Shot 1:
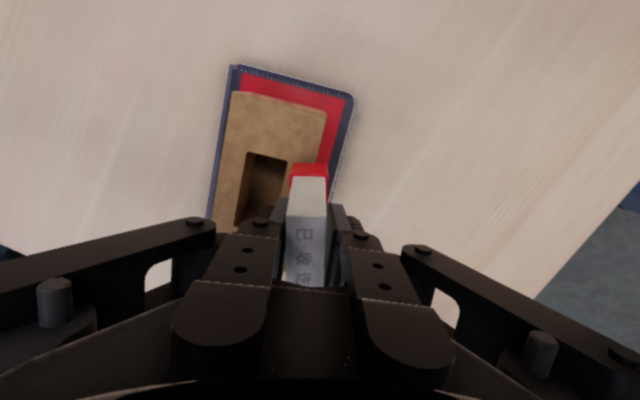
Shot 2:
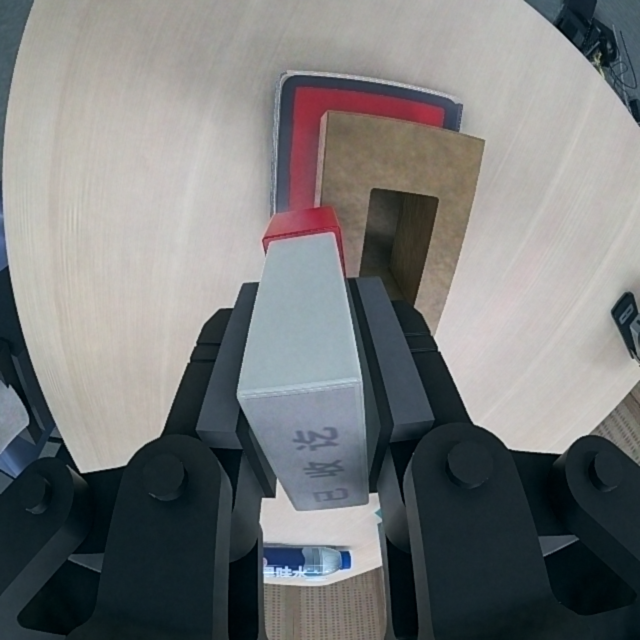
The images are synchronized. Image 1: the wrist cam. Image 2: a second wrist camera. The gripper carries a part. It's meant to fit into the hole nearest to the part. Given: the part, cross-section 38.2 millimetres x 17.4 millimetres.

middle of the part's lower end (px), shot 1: (309, 198)
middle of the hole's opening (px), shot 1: (259, 194)
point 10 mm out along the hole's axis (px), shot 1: (256, 200)
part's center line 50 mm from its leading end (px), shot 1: (306, 241)
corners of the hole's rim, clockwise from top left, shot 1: (246, 151), (288, 161), (271, 234), (232, 226)
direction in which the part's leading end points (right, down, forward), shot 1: [-0.01, -0.33, 0.95]
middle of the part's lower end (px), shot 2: (312, 270)
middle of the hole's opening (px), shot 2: (394, 257)
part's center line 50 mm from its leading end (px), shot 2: (316, 391)
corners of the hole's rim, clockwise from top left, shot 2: (371, 187), (439, 197), (412, 314), (353, 311)
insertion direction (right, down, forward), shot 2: [-0.03, -0.57, 0.82]
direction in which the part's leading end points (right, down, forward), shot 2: [-0.03, -0.55, 0.84]
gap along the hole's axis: 3 mm
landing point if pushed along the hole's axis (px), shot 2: (312, 265)
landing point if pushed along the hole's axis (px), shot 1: (309, 196)
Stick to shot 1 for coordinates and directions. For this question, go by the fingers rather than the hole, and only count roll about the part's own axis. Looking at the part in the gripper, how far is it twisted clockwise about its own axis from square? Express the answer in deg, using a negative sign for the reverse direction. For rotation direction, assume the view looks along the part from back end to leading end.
-6
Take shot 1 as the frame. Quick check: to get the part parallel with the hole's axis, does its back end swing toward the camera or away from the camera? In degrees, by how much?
toward, 1°
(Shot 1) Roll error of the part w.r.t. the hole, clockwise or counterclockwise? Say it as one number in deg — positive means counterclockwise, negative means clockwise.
12
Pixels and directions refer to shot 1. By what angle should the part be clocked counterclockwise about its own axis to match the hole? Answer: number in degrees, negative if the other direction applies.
-12
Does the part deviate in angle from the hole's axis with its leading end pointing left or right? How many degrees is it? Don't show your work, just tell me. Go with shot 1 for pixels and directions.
0°
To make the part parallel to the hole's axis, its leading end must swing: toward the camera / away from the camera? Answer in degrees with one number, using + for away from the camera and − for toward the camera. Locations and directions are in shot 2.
-1
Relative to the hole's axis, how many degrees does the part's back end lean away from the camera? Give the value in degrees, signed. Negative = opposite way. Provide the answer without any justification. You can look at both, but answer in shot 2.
-1
